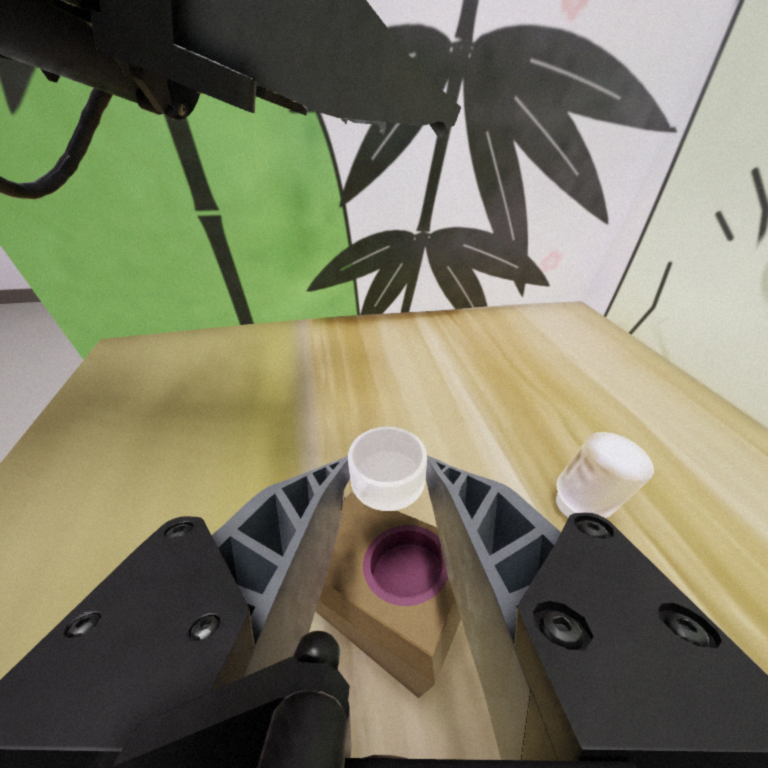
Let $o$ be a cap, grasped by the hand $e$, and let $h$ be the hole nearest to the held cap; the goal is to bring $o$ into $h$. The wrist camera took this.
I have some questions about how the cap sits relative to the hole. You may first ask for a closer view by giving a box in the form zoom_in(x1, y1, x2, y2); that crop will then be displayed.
zoom_in(220, 390, 490, 660)
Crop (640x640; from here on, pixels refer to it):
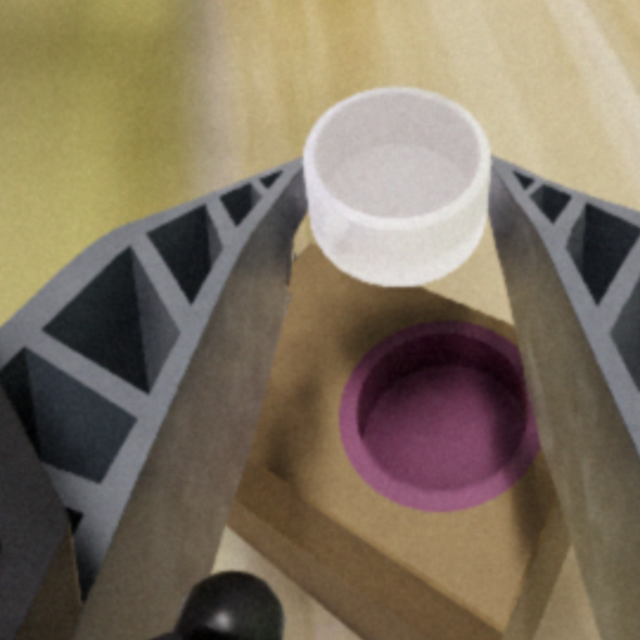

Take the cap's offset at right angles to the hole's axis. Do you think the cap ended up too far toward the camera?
No

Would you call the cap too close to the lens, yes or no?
No

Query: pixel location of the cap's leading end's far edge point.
(390, 144)

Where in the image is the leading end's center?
(398, 210)

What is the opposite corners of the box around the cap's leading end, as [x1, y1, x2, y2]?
[310, 145, 485, 289]

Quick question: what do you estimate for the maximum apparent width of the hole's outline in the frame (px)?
172 px

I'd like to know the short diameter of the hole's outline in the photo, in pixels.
157 px

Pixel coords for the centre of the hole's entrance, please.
(441, 404)

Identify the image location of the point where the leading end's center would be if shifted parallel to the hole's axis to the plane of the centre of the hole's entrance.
(424, 386)

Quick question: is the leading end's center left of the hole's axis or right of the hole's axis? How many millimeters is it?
left, 2.5 mm

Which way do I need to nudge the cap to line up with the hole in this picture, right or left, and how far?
Right, 2.5 mm

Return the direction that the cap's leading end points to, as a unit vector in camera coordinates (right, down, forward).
[0.02, 0.81, 0.58]

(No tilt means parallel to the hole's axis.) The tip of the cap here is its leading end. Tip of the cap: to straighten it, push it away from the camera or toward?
Toward

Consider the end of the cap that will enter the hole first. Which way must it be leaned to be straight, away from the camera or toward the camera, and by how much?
Toward the camera, 13°

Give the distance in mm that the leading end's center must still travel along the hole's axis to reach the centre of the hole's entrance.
39.2 mm
